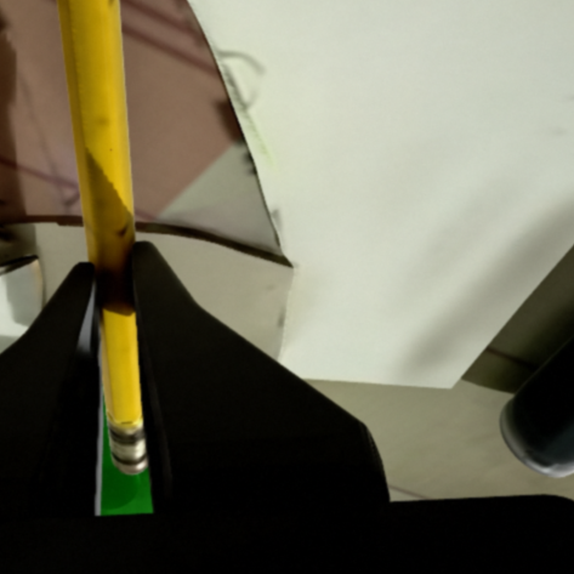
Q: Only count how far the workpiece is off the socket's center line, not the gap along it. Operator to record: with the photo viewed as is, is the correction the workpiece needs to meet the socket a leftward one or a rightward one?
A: Leftward
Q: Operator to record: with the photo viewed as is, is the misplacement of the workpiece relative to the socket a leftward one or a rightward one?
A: Rightward
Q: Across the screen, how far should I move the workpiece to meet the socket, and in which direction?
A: 4.9 mm to the left
